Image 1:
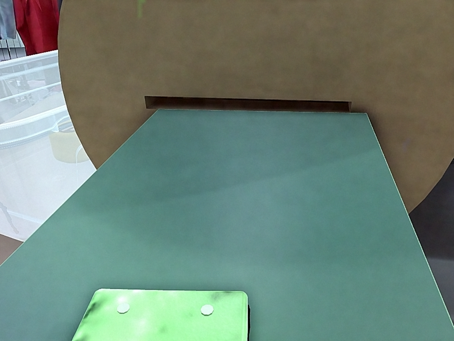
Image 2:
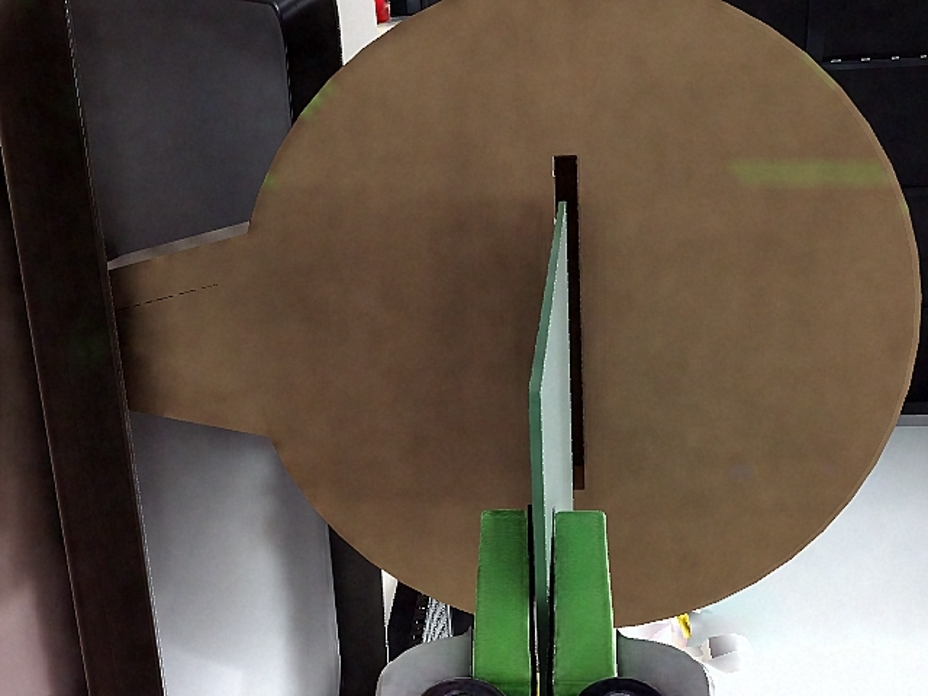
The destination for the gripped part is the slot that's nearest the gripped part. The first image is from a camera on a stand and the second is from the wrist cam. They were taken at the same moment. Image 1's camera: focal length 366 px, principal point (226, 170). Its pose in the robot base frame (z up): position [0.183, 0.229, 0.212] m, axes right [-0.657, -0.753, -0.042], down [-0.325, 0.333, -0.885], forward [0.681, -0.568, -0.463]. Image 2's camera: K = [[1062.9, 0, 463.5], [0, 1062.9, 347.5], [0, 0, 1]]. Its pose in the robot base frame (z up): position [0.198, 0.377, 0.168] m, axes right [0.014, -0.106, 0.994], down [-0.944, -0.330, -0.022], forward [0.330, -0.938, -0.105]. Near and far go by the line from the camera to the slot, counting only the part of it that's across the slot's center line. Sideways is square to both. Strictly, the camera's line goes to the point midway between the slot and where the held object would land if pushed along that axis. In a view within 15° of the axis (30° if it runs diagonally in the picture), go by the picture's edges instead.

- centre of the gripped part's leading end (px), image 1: (257, 112)
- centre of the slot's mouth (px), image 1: (241, 105)
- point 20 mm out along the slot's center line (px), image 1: (229, 122)
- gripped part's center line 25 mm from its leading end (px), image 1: (248, 139)
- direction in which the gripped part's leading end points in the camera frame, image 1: [0.18, -0.48, 0.86]
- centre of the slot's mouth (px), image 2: (569, 329)
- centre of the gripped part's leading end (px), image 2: (566, 365)
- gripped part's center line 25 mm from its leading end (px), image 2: (563, 404)
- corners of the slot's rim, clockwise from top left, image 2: (552, 156), (576, 155), (585, 489), (562, 489)
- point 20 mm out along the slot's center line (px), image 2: (569, 352)
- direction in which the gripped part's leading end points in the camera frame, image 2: [0.12, -0.33, 0.94]
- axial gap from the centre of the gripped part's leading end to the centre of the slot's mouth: 5.6 mm
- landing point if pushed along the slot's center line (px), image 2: (566, 359)
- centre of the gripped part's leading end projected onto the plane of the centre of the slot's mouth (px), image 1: (259, 108)

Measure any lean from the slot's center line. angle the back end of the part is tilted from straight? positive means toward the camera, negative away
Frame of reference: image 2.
-3°

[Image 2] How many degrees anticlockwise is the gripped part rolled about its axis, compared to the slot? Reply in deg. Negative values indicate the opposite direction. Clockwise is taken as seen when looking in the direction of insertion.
0

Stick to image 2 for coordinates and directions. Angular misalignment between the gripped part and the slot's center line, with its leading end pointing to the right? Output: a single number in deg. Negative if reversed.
1

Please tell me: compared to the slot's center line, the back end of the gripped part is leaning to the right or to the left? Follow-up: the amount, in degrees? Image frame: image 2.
left, 1 degree

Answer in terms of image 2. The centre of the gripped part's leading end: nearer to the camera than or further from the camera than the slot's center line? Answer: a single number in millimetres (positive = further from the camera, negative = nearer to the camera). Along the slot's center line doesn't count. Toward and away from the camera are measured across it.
7.5
